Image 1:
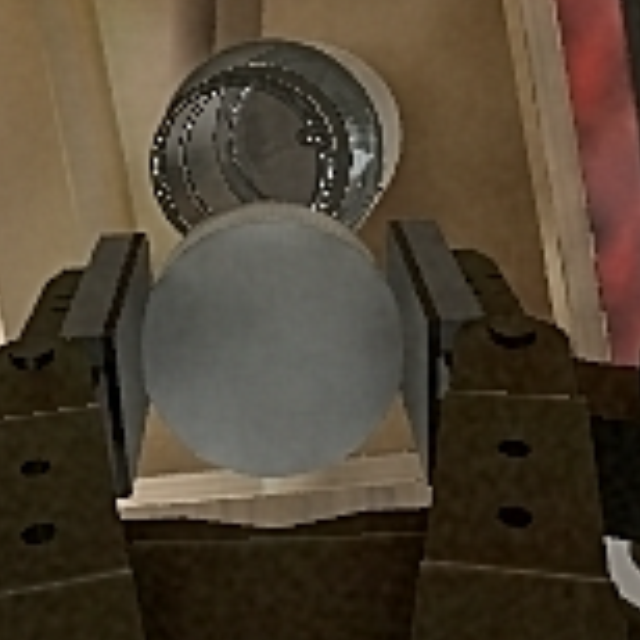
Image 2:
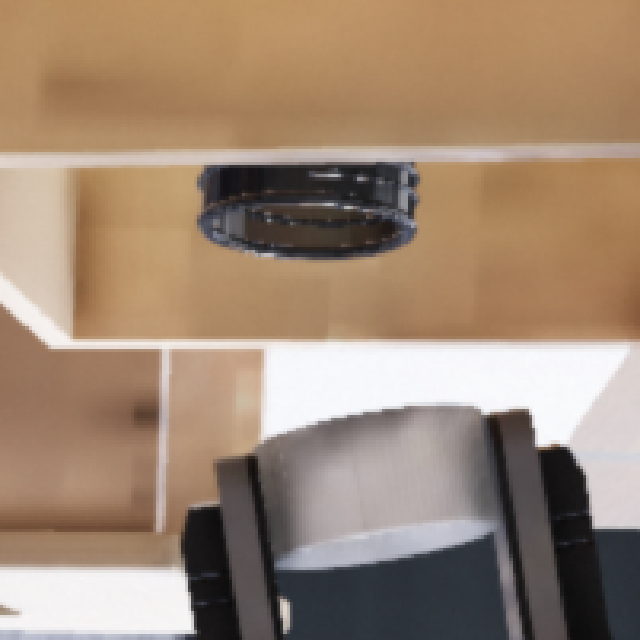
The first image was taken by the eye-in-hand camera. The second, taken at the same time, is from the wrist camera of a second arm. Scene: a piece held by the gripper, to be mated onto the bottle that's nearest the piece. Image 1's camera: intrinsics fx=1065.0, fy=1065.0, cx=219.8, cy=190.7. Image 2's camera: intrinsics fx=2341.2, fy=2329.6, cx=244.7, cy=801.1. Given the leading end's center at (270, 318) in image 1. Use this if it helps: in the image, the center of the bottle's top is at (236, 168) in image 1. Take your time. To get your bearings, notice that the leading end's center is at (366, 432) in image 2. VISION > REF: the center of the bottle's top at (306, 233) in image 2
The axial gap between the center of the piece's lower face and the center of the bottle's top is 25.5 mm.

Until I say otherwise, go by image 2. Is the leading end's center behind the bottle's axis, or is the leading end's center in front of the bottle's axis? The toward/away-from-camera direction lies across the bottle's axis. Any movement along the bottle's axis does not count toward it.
Behind
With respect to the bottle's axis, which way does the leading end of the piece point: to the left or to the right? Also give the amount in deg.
11° left
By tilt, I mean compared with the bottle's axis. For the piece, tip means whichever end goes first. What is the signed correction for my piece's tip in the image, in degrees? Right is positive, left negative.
11°
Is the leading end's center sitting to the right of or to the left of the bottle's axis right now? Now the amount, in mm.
10 mm right
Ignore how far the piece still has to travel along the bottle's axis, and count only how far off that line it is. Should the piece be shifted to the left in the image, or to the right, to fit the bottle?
It should be shifted to the left.
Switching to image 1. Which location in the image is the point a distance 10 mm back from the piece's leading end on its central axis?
(270, 335)
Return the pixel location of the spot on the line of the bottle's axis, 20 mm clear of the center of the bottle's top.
(208, 181)
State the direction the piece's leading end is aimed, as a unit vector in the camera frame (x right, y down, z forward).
[0.04, -0.12, 0.99]
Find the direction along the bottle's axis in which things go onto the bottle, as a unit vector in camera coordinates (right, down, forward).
[0.24, -0.12, 0.96]
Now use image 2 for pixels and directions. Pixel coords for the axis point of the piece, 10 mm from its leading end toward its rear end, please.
(376, 494)
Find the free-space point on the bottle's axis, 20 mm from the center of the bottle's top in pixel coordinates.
(302, 367)
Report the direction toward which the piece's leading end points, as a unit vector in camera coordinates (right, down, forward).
[-0.16, -0.99, 0.02]
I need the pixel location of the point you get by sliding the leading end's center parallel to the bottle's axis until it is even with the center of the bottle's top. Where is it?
(371, 270)
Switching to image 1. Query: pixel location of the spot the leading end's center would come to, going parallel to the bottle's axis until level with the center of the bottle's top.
(297, 284)
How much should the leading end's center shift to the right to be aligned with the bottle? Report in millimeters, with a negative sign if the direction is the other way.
-11
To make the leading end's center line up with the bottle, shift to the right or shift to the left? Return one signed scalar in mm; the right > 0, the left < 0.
-11
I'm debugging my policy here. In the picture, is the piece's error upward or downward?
Downward
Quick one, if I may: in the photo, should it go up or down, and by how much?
Up, 20 mm
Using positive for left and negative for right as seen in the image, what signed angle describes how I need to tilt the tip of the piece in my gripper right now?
-11°
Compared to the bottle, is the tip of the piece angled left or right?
Left.
